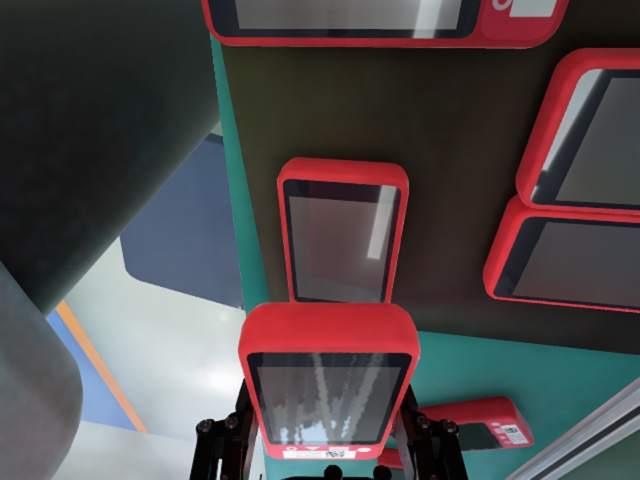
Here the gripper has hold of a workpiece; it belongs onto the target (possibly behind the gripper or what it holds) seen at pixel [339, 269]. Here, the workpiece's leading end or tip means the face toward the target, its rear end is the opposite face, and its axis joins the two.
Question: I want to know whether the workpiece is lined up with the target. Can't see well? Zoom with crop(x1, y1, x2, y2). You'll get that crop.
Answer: crop(140, 60, 530, 450)
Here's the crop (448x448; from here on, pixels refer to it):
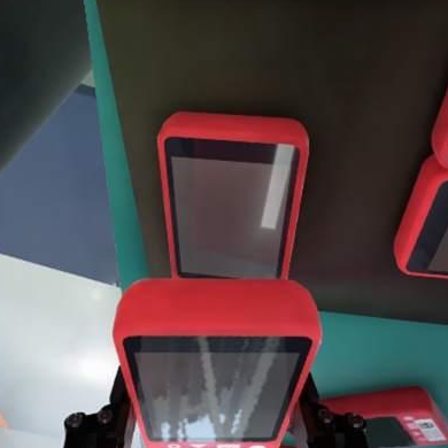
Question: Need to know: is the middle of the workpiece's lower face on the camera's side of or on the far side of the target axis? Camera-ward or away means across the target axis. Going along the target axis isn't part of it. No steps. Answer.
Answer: far side
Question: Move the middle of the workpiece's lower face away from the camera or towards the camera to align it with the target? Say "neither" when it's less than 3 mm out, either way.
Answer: towards
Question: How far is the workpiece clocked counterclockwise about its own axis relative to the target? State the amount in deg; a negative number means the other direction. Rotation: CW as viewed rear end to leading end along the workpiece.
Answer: -2
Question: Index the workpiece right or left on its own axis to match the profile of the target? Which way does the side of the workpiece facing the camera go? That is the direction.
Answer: left
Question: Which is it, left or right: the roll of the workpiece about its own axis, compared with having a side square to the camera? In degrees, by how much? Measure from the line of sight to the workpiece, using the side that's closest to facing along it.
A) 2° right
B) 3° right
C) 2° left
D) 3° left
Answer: A
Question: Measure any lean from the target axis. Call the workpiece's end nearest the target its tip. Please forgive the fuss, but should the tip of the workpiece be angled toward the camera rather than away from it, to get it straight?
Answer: No
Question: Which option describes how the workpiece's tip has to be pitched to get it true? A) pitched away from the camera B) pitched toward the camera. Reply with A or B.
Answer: A
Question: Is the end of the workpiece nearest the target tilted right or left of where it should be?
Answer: left
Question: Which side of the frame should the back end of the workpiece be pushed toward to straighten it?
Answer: Left
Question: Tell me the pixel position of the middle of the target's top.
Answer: (228, 240)
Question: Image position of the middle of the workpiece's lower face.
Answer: (213, 359)
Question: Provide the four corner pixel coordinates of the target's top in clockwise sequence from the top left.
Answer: (154, 128), (311, 139), (280, 318), (175, 306)
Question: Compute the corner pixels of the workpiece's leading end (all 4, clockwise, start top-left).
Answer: (128, 274), (304, 275), (266, 411), (155, 411)
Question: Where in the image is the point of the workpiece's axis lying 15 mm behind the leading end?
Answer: (213, 395)
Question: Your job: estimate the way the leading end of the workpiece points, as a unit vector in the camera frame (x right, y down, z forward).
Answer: [0.00, -0.69, 0.72]
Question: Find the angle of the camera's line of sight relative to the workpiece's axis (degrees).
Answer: 64
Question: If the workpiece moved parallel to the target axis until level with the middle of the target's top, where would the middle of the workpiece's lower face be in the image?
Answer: (228, 261)
